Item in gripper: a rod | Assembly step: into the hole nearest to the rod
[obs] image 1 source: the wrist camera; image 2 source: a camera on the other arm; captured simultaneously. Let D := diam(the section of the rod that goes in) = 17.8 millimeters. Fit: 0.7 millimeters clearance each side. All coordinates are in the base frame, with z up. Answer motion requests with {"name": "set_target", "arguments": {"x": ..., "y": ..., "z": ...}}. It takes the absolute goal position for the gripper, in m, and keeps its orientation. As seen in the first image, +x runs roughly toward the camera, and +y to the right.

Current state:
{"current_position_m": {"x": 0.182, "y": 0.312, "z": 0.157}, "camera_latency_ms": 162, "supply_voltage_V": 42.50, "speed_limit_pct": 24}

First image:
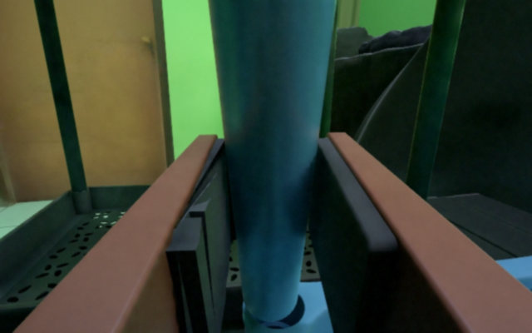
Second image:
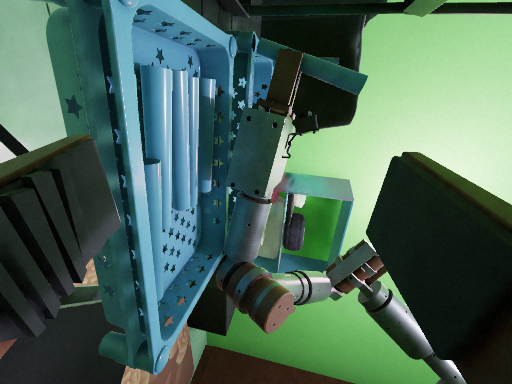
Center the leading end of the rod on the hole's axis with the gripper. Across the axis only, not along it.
{"name": "set_target", "arguments": {"x": 0.178, "y": 0.314, "z": 0.157}}
